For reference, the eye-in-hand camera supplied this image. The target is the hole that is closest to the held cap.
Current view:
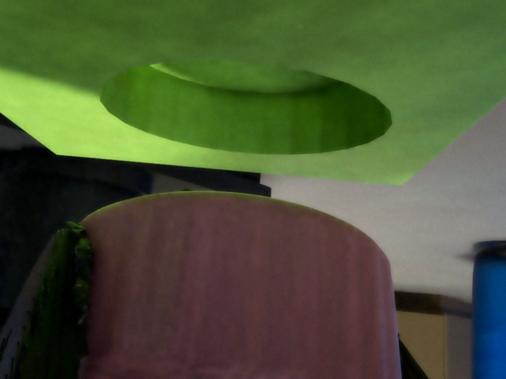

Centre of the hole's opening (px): (242, 117)
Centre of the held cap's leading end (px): (225, 256)
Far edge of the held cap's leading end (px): (222, 302)
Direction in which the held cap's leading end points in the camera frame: [0.09, -0.83, 0.55]
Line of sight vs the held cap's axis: 69.2 deg
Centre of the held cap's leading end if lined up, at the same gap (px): (228, 259)
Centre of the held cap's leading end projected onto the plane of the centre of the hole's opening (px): (240, 108)
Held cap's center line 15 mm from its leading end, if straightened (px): (216, 349)
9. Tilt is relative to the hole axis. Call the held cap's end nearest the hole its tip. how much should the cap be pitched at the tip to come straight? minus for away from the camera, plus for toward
+16.7°
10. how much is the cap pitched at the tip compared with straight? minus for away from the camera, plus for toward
-16.7°
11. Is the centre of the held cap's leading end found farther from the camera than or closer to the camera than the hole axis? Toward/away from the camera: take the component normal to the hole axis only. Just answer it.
Closer
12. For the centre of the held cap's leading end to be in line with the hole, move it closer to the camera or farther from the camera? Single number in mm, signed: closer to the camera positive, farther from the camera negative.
-5.3
